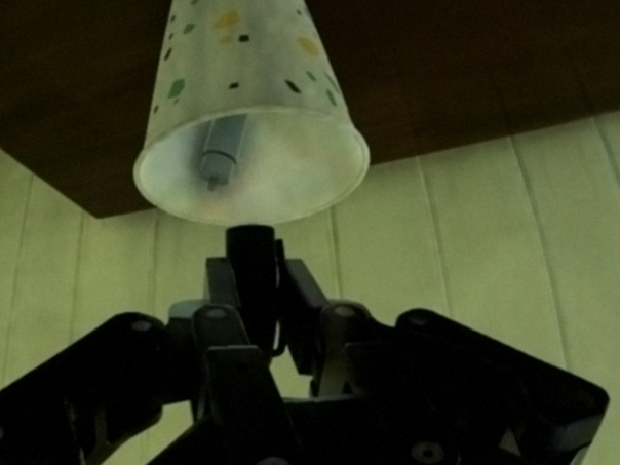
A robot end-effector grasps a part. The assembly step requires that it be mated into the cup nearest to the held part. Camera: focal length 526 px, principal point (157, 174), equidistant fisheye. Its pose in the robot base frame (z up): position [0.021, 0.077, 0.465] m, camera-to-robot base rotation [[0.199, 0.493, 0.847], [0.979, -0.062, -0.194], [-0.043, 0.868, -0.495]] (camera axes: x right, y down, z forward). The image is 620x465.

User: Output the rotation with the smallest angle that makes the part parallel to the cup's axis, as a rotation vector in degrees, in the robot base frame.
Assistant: [0, -8, 0]

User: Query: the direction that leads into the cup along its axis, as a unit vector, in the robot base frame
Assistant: [0.00, 0.00, -1.00]

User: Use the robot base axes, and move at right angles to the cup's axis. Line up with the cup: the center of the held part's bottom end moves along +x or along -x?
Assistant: +x

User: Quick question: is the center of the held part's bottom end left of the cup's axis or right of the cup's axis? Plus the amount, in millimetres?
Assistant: left, 1.4 mm

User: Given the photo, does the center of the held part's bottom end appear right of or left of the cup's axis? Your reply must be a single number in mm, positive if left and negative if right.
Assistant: 1.4

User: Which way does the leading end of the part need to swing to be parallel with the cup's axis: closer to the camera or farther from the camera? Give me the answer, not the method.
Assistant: farther

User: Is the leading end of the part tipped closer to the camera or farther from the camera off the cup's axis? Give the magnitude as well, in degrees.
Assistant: closer, 8 degrees

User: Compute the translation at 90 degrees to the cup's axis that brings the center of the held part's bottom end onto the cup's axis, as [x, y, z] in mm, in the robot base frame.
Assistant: [9.5, 1.2, 0.0]

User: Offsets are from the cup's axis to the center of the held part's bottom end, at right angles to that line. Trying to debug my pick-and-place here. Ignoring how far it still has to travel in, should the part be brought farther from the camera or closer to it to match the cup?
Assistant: Farther

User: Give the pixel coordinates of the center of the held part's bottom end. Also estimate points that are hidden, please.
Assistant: (249, 231)

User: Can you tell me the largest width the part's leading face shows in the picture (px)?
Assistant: 50 px

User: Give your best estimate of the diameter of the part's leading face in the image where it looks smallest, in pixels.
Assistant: 13 px

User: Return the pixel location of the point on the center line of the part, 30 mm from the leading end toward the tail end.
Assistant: (252, 319)

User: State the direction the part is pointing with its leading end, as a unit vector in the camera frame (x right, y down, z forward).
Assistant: [0.02, -0.93, 0.37]

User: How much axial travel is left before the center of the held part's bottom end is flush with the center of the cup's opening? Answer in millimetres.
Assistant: 25.9 mm

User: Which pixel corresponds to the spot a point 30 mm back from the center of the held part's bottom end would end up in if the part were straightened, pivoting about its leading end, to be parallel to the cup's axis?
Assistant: (252, 316)

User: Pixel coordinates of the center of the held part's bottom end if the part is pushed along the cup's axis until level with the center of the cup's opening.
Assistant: (247, 165)
